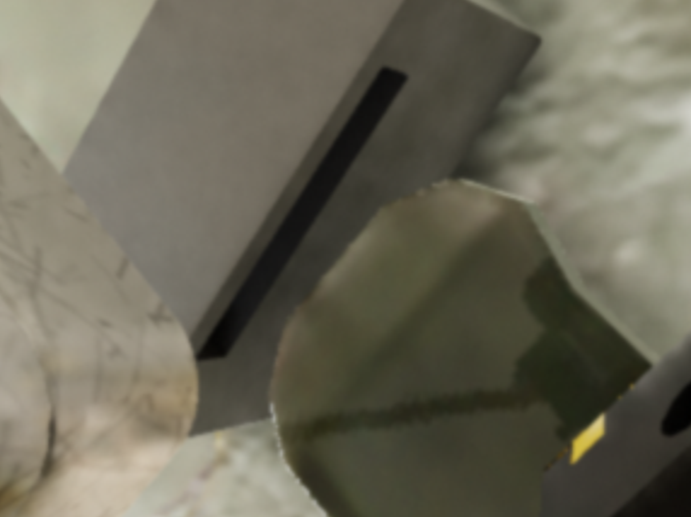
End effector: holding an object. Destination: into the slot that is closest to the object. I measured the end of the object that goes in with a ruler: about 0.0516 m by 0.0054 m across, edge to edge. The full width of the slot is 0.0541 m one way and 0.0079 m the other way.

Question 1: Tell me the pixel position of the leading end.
(337, 266)
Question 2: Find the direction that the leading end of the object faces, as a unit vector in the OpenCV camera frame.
[-0.65, -0.73, 0.20]
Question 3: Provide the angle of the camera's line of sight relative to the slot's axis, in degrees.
63°
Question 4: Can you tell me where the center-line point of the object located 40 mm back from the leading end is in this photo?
(508, 461)
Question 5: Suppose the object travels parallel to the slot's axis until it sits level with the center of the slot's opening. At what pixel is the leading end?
(306, 237)
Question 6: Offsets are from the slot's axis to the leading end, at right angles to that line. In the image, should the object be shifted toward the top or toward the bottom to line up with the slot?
Toward the top
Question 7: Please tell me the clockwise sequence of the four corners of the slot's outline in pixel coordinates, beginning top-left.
(382, 65), (410, 74), (225, 357), (192, 361)
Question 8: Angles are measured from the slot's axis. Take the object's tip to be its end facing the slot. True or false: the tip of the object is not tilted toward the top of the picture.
False
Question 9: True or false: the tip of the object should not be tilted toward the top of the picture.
True
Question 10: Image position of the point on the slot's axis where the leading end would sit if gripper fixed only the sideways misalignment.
(330, 253)
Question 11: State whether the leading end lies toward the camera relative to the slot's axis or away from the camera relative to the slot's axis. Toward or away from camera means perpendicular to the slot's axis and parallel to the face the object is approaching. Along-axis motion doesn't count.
away
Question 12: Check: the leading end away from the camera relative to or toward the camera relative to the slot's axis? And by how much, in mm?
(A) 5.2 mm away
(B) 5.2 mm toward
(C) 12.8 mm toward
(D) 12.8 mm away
A
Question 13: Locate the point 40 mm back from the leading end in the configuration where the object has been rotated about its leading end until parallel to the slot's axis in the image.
(526, 443)
